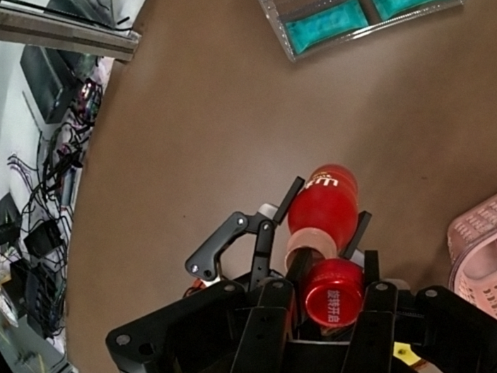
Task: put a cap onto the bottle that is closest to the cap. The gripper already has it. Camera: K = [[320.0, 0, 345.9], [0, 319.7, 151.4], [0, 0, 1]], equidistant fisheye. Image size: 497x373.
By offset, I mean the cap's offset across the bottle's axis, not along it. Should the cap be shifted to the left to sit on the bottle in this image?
Yes
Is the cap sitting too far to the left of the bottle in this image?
No
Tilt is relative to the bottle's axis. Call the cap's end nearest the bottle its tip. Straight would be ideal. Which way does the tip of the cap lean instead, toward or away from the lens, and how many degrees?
Toward the lens, 3°
